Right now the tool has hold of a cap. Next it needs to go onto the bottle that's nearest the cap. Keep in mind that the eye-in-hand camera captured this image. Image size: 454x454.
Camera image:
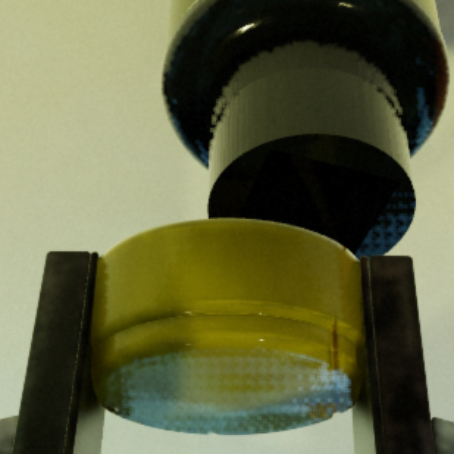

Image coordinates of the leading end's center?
[228, 285]

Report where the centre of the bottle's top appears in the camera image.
[311, 210]

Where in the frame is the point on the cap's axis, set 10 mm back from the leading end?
[228, 348]

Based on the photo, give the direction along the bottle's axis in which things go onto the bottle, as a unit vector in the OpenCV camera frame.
[-0.02, -0.78, 0.62]

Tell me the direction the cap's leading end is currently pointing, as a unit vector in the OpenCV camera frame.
[-0.01, -0.91, 0.42]

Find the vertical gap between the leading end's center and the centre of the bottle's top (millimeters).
15.3

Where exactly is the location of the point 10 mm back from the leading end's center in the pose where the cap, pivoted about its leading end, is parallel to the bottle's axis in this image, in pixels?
[228, 340]

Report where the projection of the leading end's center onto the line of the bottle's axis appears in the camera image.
[315, 287]

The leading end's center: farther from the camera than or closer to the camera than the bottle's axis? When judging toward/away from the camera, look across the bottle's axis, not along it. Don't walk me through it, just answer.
closer

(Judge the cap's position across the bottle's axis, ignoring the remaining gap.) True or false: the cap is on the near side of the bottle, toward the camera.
True

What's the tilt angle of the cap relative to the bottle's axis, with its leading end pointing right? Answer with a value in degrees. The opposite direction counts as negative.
0

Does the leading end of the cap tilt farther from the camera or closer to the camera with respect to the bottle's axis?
closer

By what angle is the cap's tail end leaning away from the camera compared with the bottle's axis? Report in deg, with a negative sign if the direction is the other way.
13

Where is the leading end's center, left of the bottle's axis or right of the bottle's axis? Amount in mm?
12.6 mm left

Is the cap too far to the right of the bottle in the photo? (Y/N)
N
